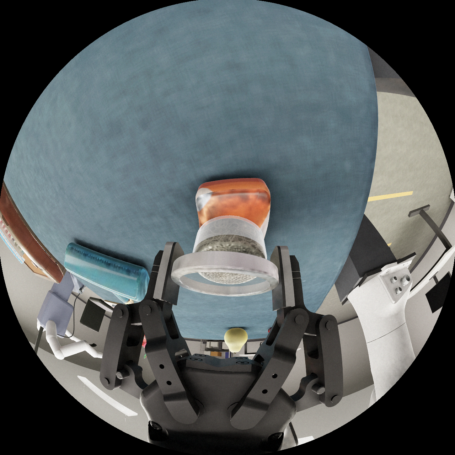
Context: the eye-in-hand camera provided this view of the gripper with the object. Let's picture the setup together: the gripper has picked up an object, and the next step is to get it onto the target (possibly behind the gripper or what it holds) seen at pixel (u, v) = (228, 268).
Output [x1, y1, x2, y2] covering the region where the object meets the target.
[110, 200, 310, 400]
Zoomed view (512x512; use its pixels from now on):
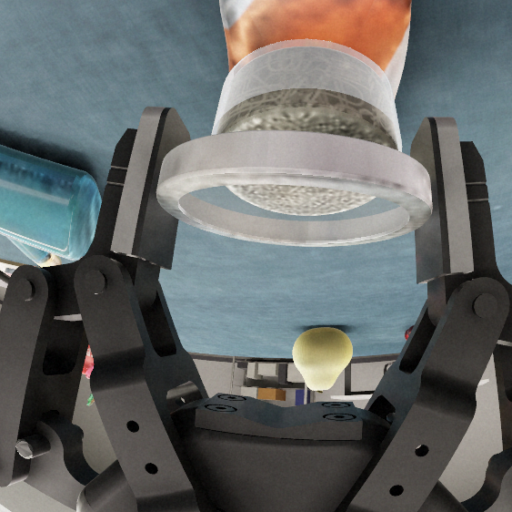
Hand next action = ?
Swing the object's back end 13° nearer to the camera, pivoting on its leading end. Move the object 2.3 mm to the right and 18.9 mm further from the camera. Then push it straight on.
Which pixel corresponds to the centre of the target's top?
x=304, y=174
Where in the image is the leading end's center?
x=295, y=189
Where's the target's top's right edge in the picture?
x=397, y=176
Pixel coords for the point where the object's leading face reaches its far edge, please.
x=294, y=221
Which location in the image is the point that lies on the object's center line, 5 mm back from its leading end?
x=293, y=209
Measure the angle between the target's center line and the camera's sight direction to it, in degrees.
56
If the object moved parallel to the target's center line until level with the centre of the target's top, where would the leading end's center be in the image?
x=298, y=133
